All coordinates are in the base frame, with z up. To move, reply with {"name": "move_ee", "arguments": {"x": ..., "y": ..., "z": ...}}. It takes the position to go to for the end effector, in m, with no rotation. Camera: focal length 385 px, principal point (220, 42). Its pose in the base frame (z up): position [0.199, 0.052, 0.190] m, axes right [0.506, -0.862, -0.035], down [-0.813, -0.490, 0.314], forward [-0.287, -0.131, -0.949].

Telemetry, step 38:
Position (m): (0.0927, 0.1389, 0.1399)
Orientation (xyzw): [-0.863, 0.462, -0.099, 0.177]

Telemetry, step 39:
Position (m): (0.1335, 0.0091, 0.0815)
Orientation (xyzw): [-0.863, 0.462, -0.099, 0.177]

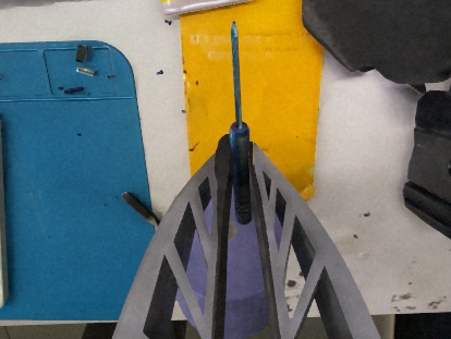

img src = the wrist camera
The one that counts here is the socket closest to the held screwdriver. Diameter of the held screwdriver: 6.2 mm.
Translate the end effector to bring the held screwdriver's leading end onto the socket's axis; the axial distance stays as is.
{"name": "move_ee", "arguments": {"x": 0.1306, "y": 0.0155, "z": 0.0779}}
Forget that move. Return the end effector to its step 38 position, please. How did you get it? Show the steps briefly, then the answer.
Now at (0.1335, 0.0091, 0.0815)
Move by (-0.0408, 0.1298, 0.0584)
x: 0.1335 - 0.0408 = 0.0927
y: 0.0091 + 0.1298 = 0.1389
z: 0.0815 + 0.0584 = 0.1399
Final answer: {"name": "move_ee", "arguments": {"x": 0.0927, "y": 0.1389, "z": 0.1399}}
